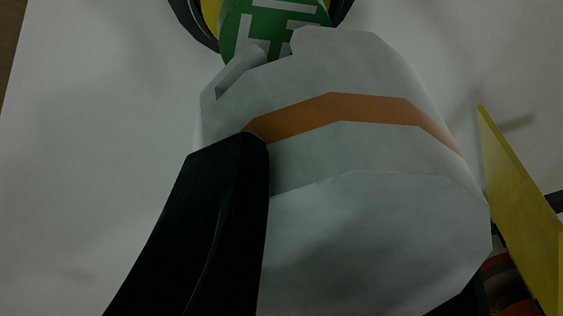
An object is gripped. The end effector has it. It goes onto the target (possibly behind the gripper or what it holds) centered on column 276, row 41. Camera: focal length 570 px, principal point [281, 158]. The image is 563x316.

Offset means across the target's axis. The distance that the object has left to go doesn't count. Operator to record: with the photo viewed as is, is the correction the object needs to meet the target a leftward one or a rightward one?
Leftward
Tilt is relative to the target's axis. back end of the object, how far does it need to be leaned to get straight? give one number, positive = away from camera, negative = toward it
-3°
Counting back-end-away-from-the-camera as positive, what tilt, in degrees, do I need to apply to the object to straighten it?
-3 degrees
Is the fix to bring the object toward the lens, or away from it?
Toward the lens, 15 mm.
